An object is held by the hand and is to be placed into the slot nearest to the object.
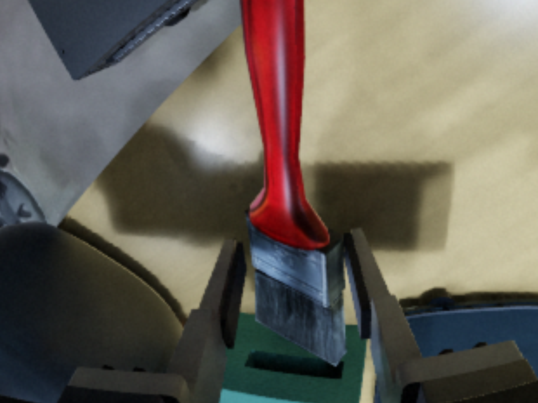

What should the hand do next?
Tilt the object's rear end 5 degrees farther from the camera, pivoting on its leading end. Turn it 25 degrees counterclockwise, as seen from its rear end. Move the object 4 mm left. Then push it straight in.
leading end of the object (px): (298, 336)
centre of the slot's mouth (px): (294, 364)
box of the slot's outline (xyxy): [244, 349, 344, 379]
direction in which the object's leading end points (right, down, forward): [0.09, 0.84, 0.53]
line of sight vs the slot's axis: 36 degrees
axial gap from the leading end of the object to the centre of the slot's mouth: 23 mm
